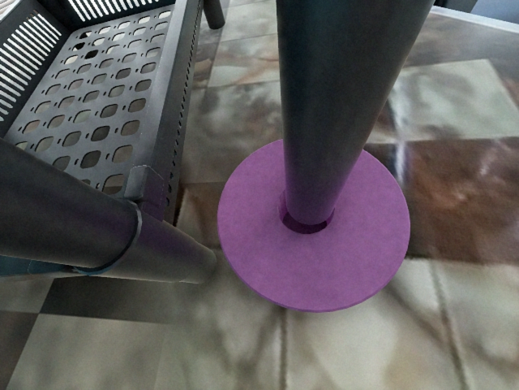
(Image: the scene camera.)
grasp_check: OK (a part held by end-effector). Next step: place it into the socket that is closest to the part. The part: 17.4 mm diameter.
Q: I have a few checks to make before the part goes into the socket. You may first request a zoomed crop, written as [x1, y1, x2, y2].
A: [180, 10, 430, 260]
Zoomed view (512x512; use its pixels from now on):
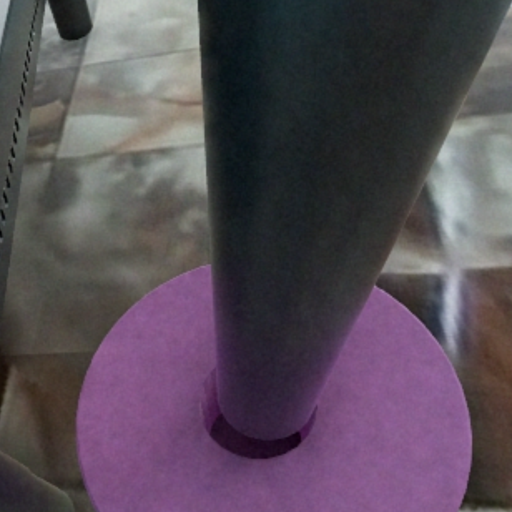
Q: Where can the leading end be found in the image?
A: x=265, y=394
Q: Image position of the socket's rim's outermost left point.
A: x=198, y=397
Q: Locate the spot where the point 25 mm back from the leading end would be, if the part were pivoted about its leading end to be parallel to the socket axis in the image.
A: x=272, y=317
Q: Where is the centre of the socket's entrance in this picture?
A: x=256, y=402
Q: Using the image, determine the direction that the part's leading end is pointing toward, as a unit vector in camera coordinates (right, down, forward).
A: [0.13, 0.44, 0.89]
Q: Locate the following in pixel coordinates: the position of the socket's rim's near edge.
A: x=251, y=458
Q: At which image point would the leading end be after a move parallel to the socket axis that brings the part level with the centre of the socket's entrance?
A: x=264, y=401
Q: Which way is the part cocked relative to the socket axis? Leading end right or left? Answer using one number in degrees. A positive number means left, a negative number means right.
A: 2
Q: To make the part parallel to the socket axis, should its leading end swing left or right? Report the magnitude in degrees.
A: 2° right
